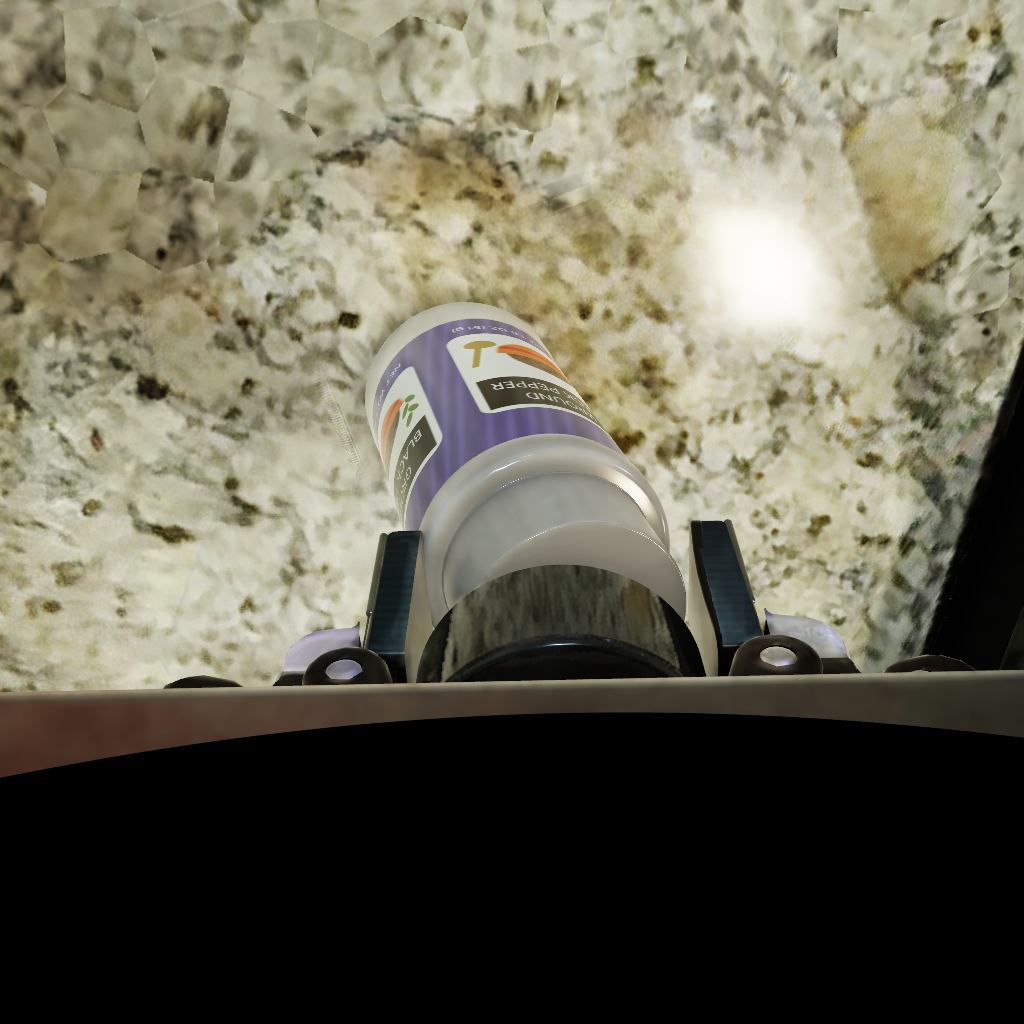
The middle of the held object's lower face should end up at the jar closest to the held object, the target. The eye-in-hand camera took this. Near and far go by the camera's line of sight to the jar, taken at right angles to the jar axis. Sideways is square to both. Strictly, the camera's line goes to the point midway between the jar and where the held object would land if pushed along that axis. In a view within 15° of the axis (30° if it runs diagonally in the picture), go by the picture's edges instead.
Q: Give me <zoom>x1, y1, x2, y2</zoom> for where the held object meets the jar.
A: <zoom>330, 340, 860, 870</zoom>
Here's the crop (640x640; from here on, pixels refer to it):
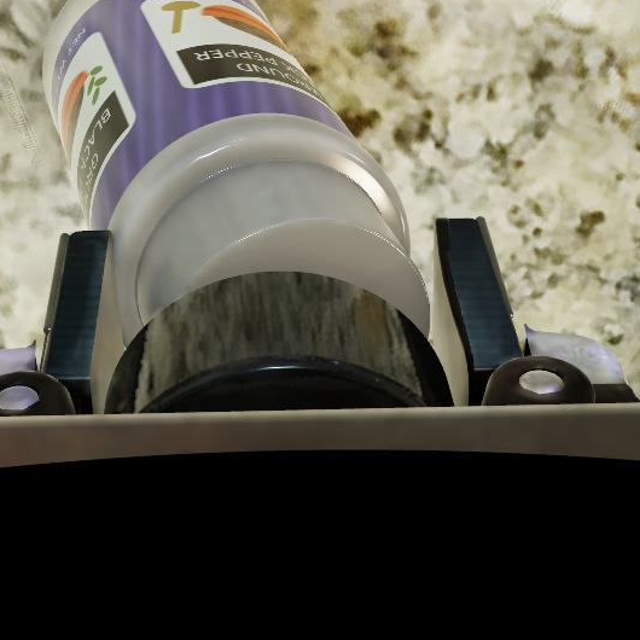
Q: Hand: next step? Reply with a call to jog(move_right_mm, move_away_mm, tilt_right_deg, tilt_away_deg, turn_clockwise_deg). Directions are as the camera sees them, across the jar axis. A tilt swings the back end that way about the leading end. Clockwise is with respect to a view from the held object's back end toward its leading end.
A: jog(7.1, 0.3, 11, 8, 0)
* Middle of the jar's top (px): x=298, y=343
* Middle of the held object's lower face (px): x=278, y=425
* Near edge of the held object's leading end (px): x=213, y=281
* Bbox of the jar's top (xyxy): [159, 219, 431, 457]
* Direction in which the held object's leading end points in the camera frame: [0.00, -0.41, 0.91]
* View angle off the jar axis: 37°
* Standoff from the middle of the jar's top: 14.3 mm
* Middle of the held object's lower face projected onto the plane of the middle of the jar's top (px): x=251, y=364
